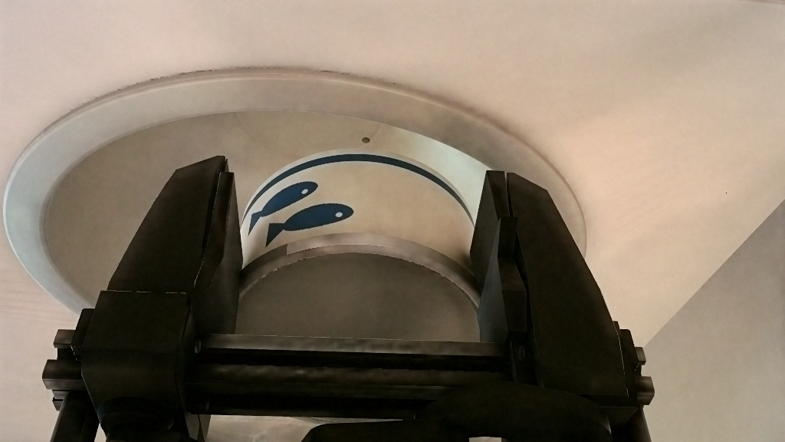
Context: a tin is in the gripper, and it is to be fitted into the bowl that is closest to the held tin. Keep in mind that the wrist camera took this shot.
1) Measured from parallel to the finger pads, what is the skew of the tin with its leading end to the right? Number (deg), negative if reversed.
0
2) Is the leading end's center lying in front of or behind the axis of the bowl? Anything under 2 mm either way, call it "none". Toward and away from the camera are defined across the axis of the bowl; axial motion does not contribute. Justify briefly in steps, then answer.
Leading end at (358, 245), bowl at (302, 274)
Gap along the axis ≈ 8.6 mm
Pushed straight in, it lands at (359, 217)
Its miss has a component of 59.8 px toward the viewer
Scale that way ≈ 1.89 px/mm
Offset = 59.8 / 1.89 = 31.6 mm
Final answer: in front
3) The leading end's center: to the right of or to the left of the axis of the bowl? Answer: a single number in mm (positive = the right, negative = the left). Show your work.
Leading end at (358, 245), bowl at (302, 274)
Gap along the axis ≈ 8.6 mm
Pushed straight in, it lands at (359, 217)
Its miss has a component of 53.6 px to the right
Scale that way ≈ 3.63 px/mm
Offset = 53.6 / 3.63 = 14.8 mm
Final answer: 14.8
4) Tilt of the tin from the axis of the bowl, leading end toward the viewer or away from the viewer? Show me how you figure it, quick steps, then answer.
If it were straight, the tin would be seen about 58° from end-on
It's seen about 46° from end-on
Its rear end leans 58 - 46 = 12° toward the viewer, so its leading end points away from the viewer
Final answer: away
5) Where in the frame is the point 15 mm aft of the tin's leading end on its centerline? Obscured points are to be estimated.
(357, 290)
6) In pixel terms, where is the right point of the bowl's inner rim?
(540, 286)
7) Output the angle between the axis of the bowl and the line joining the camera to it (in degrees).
61°
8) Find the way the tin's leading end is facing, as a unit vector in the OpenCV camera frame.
[-0.01, -0.69, 0.72]
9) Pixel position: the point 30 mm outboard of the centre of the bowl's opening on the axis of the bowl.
(294, 370)
